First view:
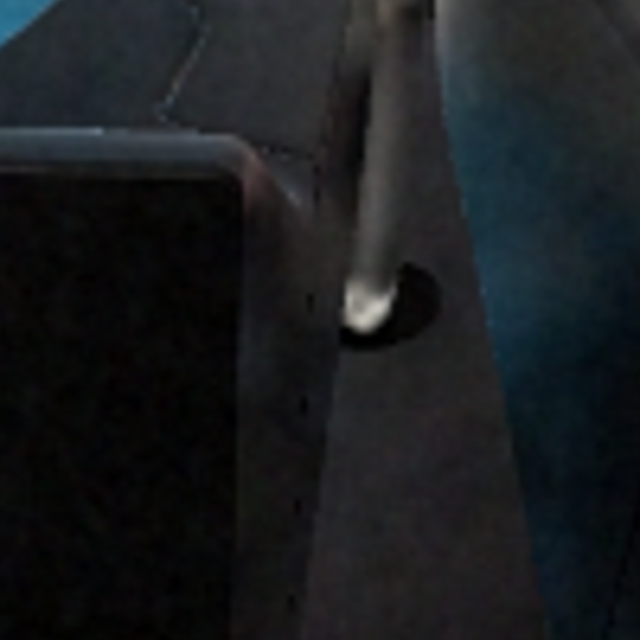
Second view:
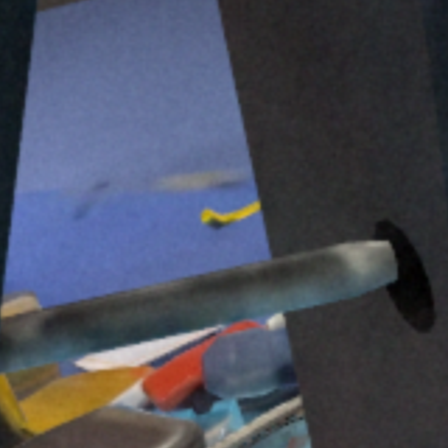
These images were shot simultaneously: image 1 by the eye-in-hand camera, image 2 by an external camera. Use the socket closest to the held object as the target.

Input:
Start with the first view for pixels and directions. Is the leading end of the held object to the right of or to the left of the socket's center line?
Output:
Left

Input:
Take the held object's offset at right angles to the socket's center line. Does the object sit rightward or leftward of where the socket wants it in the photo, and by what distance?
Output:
Leftward, 0.9 mm

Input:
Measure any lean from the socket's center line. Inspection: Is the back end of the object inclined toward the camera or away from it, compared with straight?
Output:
The back end is inclined 6° toward the camera.

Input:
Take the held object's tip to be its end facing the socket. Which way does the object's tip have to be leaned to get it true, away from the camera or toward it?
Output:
Toward

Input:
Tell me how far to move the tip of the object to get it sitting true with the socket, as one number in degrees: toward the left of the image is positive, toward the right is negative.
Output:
-11°

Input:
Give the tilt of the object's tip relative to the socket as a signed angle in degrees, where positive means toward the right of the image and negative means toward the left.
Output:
-11°

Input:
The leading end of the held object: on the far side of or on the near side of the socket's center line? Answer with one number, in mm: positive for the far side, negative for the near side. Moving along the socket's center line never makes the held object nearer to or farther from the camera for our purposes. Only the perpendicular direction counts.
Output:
-2.1

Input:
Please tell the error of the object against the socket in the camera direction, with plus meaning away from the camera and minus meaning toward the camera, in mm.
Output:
-2.1 mm
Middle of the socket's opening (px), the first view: (373, 304)
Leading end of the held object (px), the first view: (362, 313)
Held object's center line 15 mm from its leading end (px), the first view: (377, 155)
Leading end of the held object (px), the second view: (391, 259)
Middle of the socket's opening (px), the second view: (404, 277)
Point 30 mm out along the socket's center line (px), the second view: (83, 415)
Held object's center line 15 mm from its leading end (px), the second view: (220, 302)
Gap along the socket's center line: 1.0 mm
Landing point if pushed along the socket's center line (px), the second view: (401, 255)
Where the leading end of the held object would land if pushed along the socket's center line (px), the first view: (363, 324)

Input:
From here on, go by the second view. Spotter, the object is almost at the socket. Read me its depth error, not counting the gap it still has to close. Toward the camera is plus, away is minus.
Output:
+1.5 mm

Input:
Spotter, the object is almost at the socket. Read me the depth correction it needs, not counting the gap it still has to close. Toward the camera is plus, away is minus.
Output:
-1.5 mm
